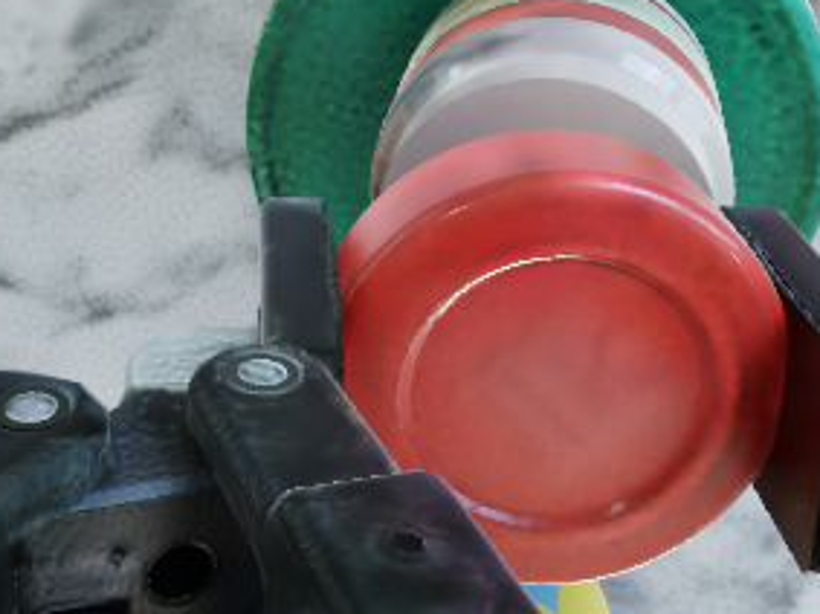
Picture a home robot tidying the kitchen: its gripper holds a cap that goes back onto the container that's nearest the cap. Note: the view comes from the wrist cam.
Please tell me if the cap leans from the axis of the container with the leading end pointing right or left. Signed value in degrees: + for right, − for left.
-12
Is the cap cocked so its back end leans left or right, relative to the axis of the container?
Right
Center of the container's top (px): (542, 240)
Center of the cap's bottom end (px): (532, 329)
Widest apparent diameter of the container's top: 349 px
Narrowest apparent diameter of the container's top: 312 px
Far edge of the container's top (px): (527, 392)
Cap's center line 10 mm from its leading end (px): (550, 378)
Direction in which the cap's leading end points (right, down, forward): [0.03, -0.35, 0.93]
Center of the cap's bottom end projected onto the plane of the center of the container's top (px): (541, 237)
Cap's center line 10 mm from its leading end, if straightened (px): (528, 373)
